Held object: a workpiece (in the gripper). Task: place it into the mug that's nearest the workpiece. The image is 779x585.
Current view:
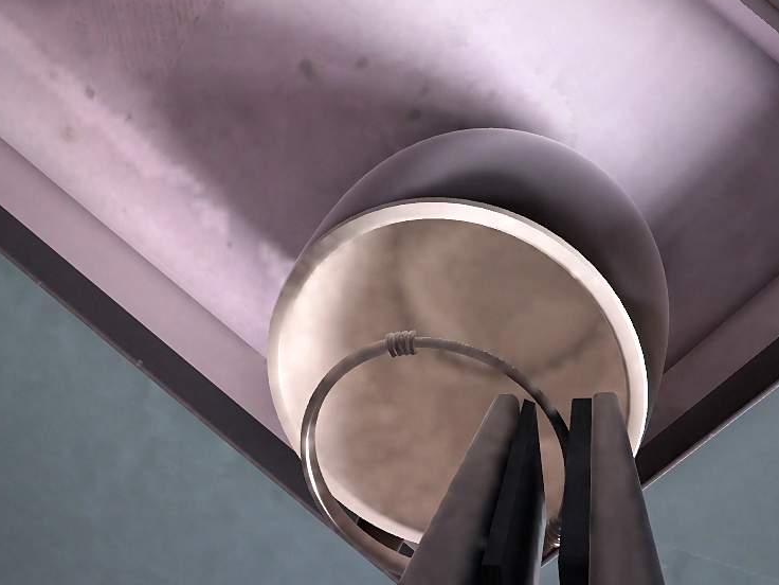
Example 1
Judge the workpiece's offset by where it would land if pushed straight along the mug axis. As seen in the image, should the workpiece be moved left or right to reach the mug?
Left
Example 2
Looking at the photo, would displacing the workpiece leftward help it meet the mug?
Yes
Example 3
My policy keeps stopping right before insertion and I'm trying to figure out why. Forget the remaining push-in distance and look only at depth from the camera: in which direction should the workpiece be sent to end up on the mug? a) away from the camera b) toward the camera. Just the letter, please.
b
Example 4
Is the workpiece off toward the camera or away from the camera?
away from the camera
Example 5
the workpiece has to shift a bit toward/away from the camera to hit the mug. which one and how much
toward, 6 mm
